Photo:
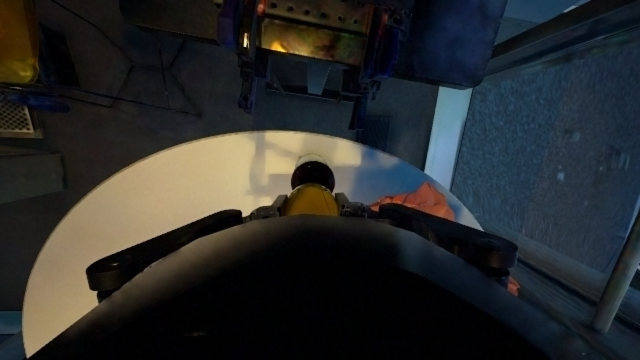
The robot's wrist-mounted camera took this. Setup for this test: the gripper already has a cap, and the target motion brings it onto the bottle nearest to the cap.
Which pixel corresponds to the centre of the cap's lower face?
(311, 207)
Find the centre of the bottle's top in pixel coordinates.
(314, 189)
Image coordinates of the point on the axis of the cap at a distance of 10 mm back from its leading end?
(311, 211)
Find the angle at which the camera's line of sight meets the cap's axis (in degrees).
16.9°
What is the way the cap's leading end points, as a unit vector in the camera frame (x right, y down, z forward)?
[-0.06, -0.16, 0.99]
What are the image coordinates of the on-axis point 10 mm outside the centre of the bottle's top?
(314, 193)
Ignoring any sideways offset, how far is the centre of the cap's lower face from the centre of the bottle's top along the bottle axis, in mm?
Hard to tell from this far: probably 20 to 41 mm. A closer look would help.
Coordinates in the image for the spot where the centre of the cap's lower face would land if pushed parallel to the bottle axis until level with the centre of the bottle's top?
(310, 193)
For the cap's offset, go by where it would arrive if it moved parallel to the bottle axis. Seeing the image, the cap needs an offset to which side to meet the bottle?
The right
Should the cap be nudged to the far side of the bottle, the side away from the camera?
No
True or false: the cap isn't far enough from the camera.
False
